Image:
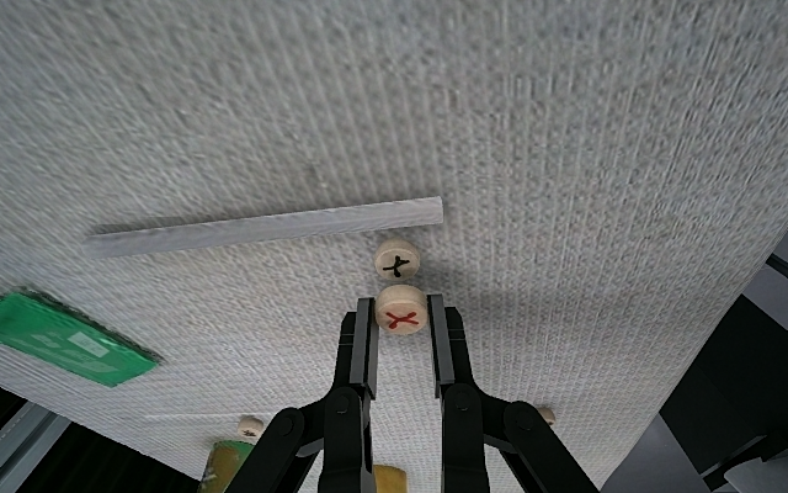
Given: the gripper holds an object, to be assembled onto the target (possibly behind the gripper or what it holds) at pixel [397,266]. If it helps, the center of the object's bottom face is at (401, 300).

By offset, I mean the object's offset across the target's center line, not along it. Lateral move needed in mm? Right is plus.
-2.1 mm

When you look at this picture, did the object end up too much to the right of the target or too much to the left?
right

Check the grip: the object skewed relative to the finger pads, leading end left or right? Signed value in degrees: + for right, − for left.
0
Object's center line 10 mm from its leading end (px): (401, 317)
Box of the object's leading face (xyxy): [376, 282, 426, 316]
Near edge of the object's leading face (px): (401, 282)
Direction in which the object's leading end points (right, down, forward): [0.02, -0.61, 0.79]

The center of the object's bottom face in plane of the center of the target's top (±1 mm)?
No
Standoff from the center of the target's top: 23.9 mm
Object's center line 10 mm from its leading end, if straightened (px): (401, 317)
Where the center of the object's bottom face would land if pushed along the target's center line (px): (401, 266)
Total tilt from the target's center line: 1°
